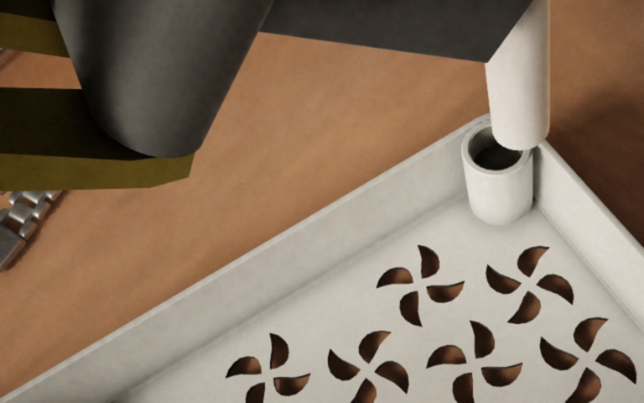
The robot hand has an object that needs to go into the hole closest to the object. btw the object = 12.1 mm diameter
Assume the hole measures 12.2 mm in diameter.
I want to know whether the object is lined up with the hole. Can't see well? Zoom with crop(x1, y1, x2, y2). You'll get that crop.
crop(420, 20, 620, 220)
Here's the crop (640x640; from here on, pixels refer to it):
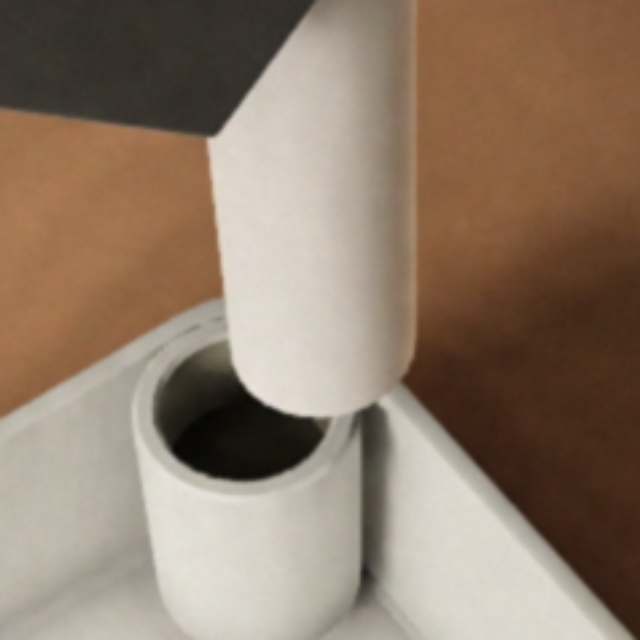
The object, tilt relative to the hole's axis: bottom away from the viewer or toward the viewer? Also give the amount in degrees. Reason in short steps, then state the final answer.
If it were straight, the object would be seen about 34° from end-on
It's seen about 35° from end-on
Its rear end leans 35 - 34 = 1° away from the viewer, so its bottom points toward the viewer
=> 1° toward
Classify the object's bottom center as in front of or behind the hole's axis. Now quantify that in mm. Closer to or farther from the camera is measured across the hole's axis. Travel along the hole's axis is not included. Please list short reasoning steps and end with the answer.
Bottom at [322, 345], hole at [244, 404]
Gap along the axis ≈ 8.8 mm
Pushed straight in, it lands at [324, 415]
Its miss has a component of 15.9 px toward the viewer
Scale that way ≈ 11.71 px/mm
Offset = 15.9 / 11.71 = 1.4 mm
=> 1.4 mm in front
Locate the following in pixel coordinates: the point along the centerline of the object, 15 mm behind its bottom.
[314, 208]
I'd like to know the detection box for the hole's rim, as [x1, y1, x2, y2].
[158, 334, 332, 477]
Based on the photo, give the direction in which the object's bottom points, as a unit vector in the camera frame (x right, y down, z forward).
[0.25, 0.49, 0.83]
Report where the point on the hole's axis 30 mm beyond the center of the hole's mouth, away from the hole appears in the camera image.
[223, 139]
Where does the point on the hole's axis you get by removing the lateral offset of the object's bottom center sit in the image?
[239, 335]
